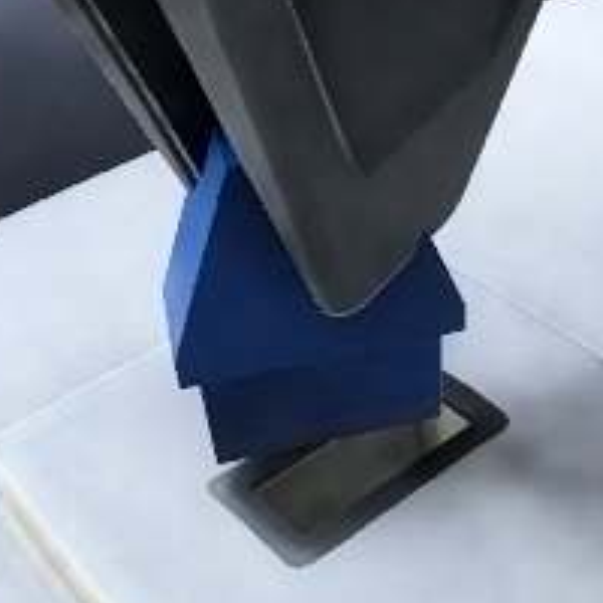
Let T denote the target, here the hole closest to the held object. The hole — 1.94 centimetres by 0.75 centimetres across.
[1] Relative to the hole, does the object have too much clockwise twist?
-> Yes.
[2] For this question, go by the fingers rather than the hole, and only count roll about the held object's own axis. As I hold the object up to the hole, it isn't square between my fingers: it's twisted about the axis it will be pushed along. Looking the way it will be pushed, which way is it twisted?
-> Clockwise
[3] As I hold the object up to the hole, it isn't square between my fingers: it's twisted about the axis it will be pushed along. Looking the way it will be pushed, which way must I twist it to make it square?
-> Counterclockwise
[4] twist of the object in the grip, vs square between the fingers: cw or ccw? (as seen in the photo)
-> cw
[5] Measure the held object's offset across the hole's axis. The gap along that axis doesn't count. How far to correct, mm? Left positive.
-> -3.3 mm
